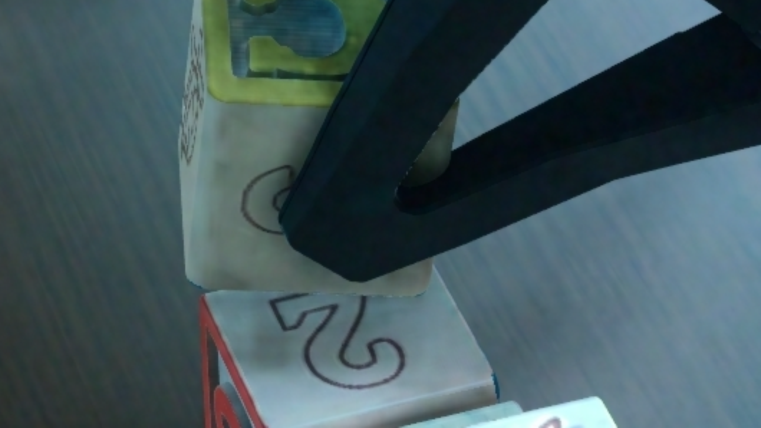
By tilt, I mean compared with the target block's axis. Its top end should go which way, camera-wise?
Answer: Away from the camera.
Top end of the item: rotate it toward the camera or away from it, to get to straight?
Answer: Away
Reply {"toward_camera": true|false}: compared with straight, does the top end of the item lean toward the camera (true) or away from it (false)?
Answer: {"toward_camera": true}
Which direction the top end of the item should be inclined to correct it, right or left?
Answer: It should be inclined to the left.
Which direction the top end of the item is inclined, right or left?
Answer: It is inclined to the right.
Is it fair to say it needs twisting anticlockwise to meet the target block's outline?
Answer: Yes
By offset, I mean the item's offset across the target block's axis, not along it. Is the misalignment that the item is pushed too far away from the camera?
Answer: Yes
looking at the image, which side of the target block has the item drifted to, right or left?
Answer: left
